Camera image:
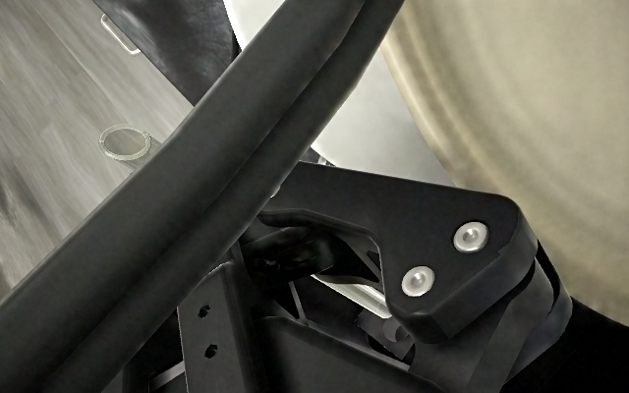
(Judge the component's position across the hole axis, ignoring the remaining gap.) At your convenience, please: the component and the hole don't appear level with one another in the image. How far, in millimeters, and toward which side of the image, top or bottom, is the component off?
Toward the top, 8.7 mm
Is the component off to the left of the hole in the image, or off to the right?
It's off to the left.
